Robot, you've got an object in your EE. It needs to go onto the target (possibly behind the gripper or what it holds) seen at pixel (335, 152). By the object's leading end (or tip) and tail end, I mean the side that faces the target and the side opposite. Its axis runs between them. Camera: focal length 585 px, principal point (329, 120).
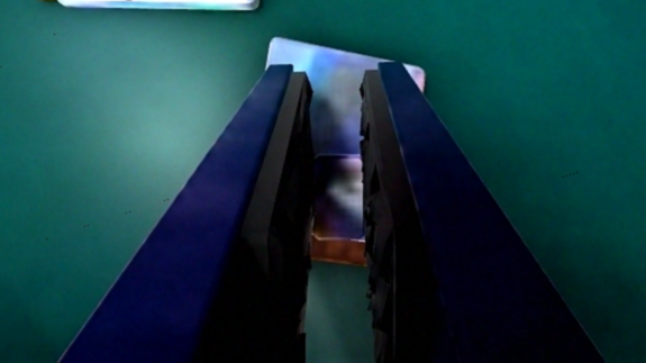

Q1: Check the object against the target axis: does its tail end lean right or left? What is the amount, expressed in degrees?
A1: 3° left
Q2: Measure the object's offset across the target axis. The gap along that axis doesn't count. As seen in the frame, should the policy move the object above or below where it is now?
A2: Above
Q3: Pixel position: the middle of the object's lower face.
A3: (338, 195)
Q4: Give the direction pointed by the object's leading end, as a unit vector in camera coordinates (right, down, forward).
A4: [0.02, -0.04, 1.00]
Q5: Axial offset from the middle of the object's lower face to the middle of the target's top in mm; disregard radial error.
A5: Unclear when looking along the axis: about 4 to 15 mm. A side view would help.
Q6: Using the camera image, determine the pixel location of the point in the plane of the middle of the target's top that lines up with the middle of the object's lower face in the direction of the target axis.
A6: (336, 193)
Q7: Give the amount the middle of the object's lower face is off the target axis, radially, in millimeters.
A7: 7.3
